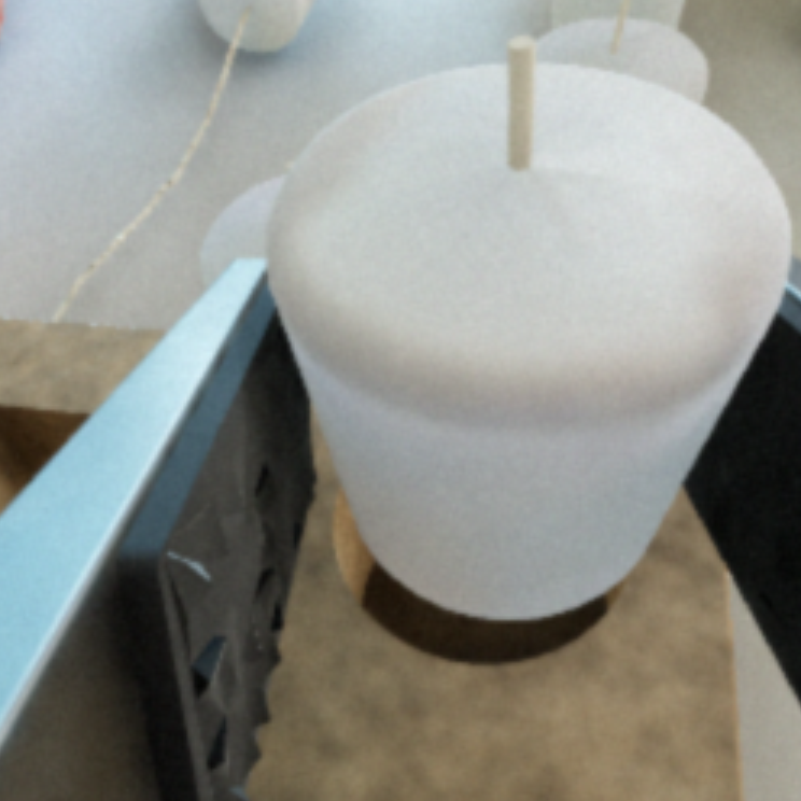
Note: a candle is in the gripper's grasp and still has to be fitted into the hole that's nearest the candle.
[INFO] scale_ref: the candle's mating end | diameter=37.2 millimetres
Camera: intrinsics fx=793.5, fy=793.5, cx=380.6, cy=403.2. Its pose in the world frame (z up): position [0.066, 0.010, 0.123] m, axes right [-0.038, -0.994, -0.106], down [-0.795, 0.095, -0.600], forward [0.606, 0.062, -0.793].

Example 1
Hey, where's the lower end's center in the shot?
(500, 482)
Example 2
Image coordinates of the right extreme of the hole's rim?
(636, 519)
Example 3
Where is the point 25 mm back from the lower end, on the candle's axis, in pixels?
(509, 328)
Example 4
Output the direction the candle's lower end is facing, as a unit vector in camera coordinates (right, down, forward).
[0.08, 0.61, 0.79]
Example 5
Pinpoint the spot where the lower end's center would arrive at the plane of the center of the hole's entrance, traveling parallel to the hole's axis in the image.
(498, 537)
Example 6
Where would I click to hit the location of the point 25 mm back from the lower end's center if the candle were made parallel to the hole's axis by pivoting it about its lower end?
(503, 331)
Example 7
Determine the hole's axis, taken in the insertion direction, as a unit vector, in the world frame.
[0.00, 0.00, -1.00]
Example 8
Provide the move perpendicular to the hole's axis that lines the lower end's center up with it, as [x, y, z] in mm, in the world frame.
[3.3, 1.8, 0.0]
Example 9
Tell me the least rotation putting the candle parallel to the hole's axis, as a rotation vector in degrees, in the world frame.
[-1, -1, 0]
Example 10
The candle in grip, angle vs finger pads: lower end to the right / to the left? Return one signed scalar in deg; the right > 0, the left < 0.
1.9
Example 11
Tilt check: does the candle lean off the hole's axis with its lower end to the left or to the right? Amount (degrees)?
1.2 degrees left
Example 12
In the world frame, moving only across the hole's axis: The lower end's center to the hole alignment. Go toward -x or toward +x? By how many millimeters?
3.3 mm +x
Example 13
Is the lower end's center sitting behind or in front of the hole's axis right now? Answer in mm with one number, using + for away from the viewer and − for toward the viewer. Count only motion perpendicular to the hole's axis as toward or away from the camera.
-3.0
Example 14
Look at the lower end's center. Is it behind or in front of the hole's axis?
In front
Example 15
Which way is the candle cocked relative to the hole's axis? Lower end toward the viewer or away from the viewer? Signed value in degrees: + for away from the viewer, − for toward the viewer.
-0.9
